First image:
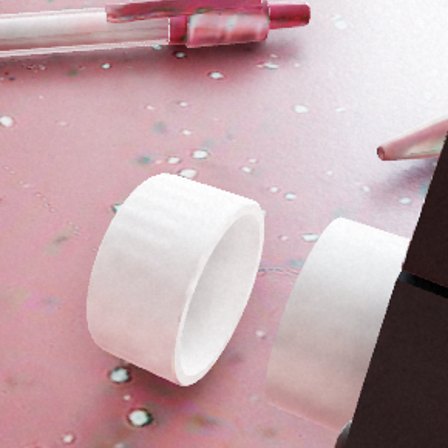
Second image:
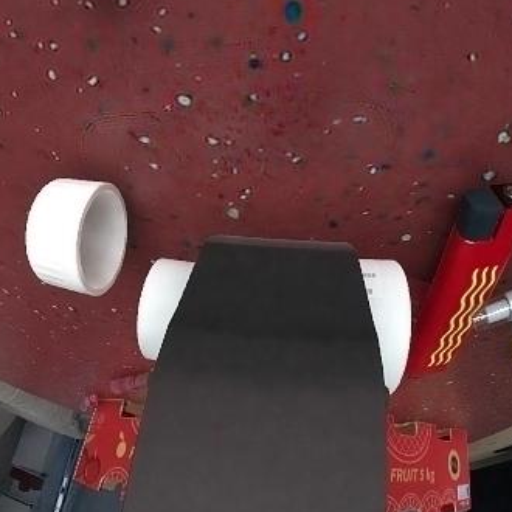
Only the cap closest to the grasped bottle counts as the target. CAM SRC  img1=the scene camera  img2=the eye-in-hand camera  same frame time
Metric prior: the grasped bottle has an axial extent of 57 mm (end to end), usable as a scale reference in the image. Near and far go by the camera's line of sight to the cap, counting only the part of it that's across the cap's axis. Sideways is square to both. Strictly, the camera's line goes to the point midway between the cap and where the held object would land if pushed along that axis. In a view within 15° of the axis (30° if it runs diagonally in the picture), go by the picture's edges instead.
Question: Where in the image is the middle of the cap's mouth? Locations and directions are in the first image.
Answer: (221, 295)
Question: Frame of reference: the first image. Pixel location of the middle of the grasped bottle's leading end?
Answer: (307, 312)
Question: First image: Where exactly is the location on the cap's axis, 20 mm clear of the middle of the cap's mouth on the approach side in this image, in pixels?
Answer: (343, 344)
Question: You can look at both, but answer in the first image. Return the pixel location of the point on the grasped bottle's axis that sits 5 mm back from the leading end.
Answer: (343, 326)
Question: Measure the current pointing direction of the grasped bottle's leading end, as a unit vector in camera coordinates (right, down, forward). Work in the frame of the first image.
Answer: [-0.86, -0.36, 0.36]
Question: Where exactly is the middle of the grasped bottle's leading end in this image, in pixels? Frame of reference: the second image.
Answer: (157, 308)
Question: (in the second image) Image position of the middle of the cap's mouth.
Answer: (104, 240)
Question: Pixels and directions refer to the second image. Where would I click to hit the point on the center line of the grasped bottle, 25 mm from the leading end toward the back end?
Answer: (257, 322)
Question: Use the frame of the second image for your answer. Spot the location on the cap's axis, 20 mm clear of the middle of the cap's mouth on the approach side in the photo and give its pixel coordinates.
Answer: (176, 250)
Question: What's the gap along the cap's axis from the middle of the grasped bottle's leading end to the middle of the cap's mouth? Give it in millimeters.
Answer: 16.5 mm
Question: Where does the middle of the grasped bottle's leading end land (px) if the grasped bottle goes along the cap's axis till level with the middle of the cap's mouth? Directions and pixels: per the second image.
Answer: (98, 297)
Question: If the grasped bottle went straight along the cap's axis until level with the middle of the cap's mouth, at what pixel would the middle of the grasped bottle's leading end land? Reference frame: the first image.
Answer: (196, 269)
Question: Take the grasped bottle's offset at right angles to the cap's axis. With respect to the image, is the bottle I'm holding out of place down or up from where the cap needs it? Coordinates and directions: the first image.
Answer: up
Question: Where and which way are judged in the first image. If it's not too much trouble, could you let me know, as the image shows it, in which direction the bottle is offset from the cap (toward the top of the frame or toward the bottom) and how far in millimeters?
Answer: Toward the top of the frame, 2.2 mm
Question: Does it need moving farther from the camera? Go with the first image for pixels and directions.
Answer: Yes.
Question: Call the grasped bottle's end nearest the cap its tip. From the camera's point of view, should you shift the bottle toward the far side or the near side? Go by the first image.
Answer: The far side
